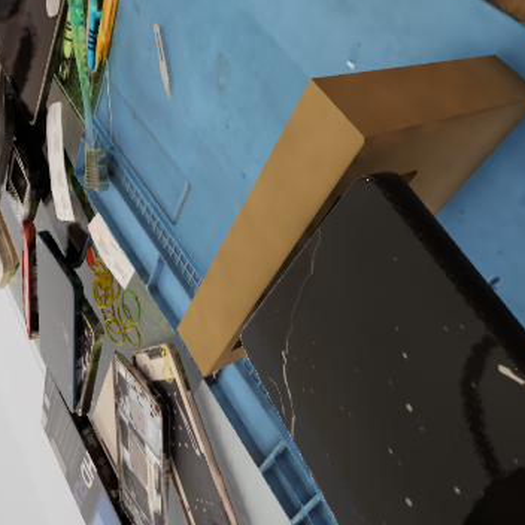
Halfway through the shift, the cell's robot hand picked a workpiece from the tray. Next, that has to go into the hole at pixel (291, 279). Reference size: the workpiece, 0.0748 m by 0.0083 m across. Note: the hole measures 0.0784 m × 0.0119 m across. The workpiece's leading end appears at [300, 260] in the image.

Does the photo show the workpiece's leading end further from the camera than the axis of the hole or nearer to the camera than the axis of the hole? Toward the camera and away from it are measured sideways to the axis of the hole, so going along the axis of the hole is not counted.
nearer

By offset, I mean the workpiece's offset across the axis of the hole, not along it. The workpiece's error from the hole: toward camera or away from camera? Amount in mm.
Toward camera, 23 mm.

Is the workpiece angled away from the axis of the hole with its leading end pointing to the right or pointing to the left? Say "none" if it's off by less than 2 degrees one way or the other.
right
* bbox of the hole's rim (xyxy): [229, 184, 372, 352]
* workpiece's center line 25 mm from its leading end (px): [358, 352]
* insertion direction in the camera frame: [-0.54, -0.71, 0.45]
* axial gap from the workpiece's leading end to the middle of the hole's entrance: 4 mm
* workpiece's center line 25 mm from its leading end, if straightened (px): [364, 348]
